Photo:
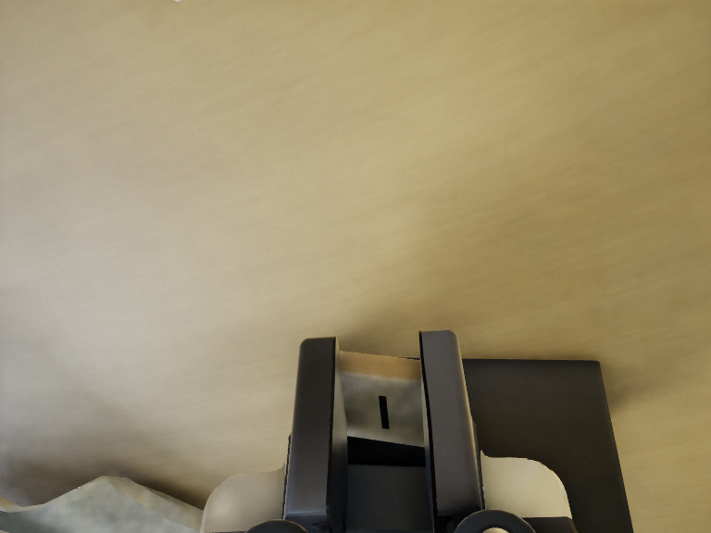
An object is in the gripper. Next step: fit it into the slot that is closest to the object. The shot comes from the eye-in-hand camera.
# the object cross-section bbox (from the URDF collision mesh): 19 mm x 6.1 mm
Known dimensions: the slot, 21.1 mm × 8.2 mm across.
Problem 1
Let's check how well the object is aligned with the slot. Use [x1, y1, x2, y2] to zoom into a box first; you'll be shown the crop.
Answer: [280, 310, 480, 510]
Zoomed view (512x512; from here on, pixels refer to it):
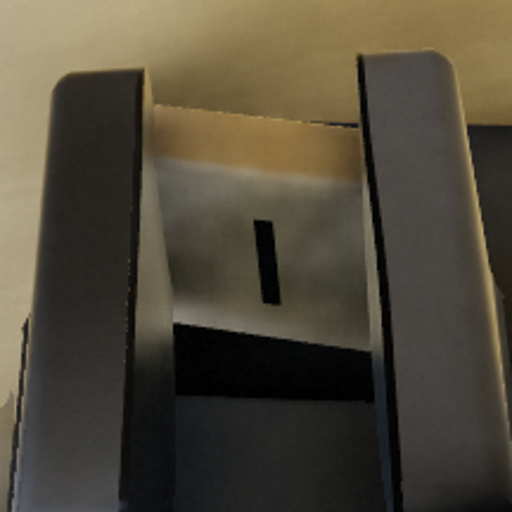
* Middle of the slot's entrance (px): [285, 353]
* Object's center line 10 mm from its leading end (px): [275, 227]
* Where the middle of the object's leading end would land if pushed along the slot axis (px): [285, 326]

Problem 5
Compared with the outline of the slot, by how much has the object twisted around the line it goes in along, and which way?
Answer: Clockwise, 8°.

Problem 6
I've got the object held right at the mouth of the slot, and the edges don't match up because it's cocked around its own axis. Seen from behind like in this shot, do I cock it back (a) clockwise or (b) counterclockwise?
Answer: b
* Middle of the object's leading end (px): [283, 310]

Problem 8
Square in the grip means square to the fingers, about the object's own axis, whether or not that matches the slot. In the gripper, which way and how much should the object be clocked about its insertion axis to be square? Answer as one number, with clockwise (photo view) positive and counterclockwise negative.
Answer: -14°

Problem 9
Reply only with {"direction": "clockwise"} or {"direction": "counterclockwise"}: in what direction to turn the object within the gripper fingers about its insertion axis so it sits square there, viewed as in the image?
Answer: {"direction": "counterclockwise"}
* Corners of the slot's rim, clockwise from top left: [156, 304], [422, 312], [422, 404], [144, 394]

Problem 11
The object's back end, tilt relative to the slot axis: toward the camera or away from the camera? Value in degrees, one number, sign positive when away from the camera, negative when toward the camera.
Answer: +3

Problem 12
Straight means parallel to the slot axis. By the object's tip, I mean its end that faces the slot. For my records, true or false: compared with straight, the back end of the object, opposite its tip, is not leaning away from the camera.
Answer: False
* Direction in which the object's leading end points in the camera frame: [0.09, 0.77, 0.63]
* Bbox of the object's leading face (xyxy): [156, 263, 411, 360]

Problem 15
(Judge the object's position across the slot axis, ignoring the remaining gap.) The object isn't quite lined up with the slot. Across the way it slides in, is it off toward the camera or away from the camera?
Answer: away

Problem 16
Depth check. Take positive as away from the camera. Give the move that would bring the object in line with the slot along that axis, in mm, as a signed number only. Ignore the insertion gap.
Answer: -2
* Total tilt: 3°
